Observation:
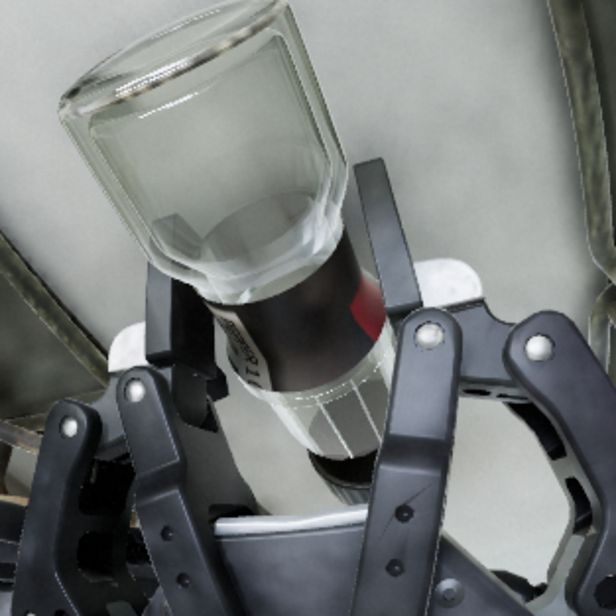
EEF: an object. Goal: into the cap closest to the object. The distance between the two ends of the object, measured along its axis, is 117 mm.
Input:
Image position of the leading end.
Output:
(348, 407)
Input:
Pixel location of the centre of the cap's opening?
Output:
(368, 429)
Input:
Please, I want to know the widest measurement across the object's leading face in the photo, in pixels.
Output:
116
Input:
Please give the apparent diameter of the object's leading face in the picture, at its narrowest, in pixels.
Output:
94
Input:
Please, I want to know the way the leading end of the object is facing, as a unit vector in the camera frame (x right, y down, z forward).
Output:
[0.33, 0.73, 0.60]
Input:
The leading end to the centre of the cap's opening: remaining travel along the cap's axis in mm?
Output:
12.9 mm
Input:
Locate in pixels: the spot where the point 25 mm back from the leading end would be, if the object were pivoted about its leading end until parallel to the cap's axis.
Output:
(323, 357)
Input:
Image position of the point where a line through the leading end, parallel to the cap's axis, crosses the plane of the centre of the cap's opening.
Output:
(359, 428)
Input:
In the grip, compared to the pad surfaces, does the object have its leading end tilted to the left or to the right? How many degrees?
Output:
2° right
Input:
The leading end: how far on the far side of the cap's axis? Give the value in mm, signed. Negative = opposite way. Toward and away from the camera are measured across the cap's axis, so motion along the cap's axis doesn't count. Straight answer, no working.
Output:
2.1
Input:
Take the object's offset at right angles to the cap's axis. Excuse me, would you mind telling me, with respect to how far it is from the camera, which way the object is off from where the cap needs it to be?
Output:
Too far from the camera
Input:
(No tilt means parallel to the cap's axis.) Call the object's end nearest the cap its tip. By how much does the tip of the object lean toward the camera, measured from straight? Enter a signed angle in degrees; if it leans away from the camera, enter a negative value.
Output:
-3°
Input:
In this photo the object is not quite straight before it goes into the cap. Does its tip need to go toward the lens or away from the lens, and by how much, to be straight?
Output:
Toward the lens, 3°
